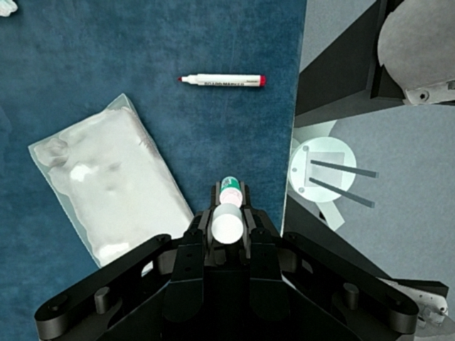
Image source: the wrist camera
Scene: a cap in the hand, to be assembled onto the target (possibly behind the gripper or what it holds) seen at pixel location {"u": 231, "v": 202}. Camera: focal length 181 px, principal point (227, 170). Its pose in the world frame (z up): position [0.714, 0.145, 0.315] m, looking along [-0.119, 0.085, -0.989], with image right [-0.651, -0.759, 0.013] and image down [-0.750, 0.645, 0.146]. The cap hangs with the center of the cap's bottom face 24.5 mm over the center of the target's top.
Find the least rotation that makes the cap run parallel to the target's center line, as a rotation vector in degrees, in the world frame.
[2, 1, 0]
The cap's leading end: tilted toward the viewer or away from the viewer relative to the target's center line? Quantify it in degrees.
Toward, 1.6°
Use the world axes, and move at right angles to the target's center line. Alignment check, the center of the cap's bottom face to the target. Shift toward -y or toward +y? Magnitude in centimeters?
-y, 0.6 cm
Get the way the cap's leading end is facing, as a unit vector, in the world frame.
[0.01, -0.03, -1.00]
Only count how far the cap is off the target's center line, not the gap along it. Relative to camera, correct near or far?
Near
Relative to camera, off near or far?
Far
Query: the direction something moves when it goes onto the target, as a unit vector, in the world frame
[0.00, 0.00, -1.00]
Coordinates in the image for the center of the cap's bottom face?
(227, 216)
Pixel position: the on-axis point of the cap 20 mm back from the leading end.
(227, 226)
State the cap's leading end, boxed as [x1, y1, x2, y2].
[213, 202, 241, 229]
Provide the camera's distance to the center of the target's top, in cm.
19.3 cm
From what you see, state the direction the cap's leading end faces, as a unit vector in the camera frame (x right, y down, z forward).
[0.00, -0.17, 0.98]
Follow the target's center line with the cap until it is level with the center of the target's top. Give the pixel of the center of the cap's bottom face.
(227, 207)
